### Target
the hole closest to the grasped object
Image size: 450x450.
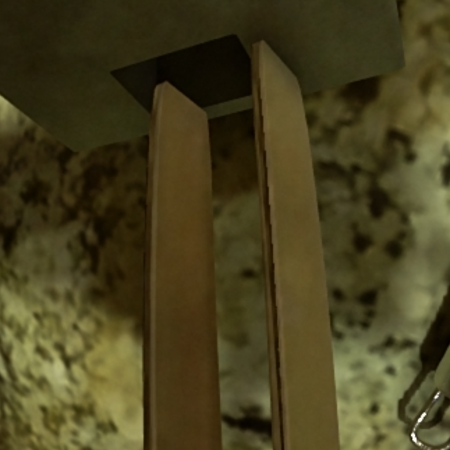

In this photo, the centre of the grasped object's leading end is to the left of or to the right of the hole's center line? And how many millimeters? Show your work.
Leading end at (226, 81), hole at (191, 81)
Gap along the axis ≈ 0.8 mm
Pushed straight in, it lands at (226, 78)
Its miss has a component of 35.5 px to the right
Scale that way ≈ 4.96 px/mm
Offset = 35.5 / 4.96 = 7.2 mm
Answer: right, 7.2 mm
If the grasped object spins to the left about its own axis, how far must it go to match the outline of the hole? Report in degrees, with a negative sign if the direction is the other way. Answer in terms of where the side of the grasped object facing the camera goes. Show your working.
Across its leading end, its midline runs from (177, 101) to (281, 59)
Matched to the hole, that would run from (171, 96) to (285, 66)
So it's rolled about 11° to the left
Answer: -11
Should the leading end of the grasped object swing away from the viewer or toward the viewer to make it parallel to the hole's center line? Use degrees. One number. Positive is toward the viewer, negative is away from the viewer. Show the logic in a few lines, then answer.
Leading end at (226, 81)
50 mm back along its center line: (238, 339)
If it were straight, that would be at (246, 340)
The difference has a component of 0.6 px toward the viewer
At about 0.72 px/mm, that's 0.6 / 0.72 = 0.8 mm
Its tail end leans asin(0.8 / 50) = 1° that way, so its leading end points away from the viewer
Answer: +1
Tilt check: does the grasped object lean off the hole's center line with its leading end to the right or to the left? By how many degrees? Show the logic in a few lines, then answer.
Leading end at (226, 81)
50 mm back along its center line: (238, 339)
If it were straight, that would be at (246, 340)
The difference has a component of 7.8 px to the left
At about 6.38 px/mm, that's 7.8 / 6.38 = 1.2 mm
Its tail end leans asin(1.2 / 50) = 1° that way, so its leading end points to the right
Answer: right, 1 deg
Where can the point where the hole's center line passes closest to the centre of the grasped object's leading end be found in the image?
(191, 84)
